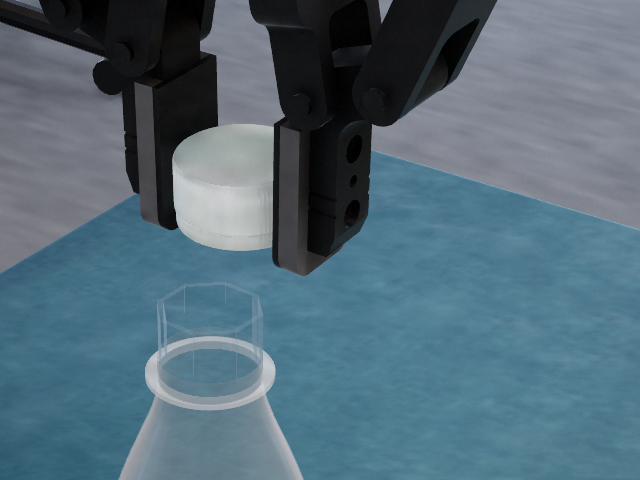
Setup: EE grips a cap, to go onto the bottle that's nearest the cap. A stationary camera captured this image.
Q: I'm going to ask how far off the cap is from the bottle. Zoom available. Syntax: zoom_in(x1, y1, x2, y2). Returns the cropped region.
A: zoom_in(60, 80, 370, 390)
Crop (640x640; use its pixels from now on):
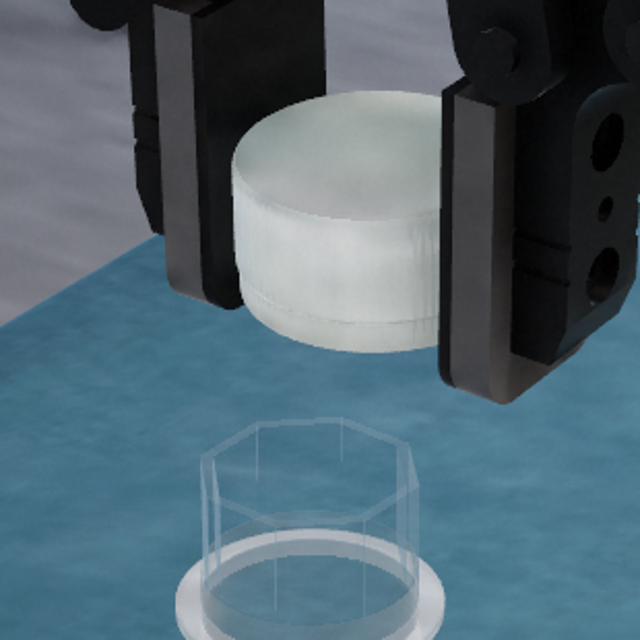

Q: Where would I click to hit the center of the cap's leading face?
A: [378, 284]

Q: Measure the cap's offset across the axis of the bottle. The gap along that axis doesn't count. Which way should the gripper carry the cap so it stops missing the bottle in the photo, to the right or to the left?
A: It should carry it to the left.

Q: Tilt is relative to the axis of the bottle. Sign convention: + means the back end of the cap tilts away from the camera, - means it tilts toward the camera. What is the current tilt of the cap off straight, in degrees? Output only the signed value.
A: -1.8

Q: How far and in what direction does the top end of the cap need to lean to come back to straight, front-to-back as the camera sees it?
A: 1.8° away from the camera

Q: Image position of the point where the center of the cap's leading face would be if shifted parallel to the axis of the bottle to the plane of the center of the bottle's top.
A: [377, 470]

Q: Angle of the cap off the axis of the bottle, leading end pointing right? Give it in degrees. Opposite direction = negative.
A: 1.2

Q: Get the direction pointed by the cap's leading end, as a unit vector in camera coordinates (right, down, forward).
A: [0.00, 0.86, 0.50]

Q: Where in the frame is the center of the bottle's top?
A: [309, 470]

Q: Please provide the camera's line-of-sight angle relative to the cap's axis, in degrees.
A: 60.6°

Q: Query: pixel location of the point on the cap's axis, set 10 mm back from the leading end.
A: [376, 204]

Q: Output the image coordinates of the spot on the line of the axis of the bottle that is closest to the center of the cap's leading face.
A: [307, 284]

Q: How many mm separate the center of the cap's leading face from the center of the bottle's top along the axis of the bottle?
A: 24.0 mm

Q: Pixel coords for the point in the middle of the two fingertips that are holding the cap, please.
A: [381, 267]
